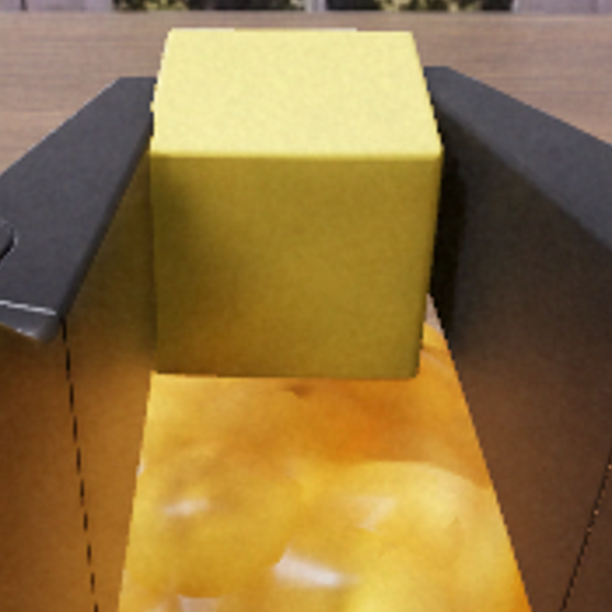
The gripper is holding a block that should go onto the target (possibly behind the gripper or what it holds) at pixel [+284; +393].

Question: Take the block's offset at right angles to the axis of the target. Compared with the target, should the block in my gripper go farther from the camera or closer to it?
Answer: It should go closer to the camera.
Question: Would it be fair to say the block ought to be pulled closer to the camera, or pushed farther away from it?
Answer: pulled
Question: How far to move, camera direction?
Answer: 3 mm toward the camera.
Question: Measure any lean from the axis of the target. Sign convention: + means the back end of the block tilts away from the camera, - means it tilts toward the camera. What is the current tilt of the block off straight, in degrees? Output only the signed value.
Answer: -7
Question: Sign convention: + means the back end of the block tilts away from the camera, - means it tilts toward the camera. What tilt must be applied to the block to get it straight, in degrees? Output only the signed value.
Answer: +7
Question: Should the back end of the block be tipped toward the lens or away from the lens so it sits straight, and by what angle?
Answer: Away from the lens, 7°
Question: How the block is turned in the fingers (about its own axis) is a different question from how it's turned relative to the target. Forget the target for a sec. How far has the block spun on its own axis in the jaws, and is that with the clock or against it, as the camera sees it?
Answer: 6 degrees with the clock
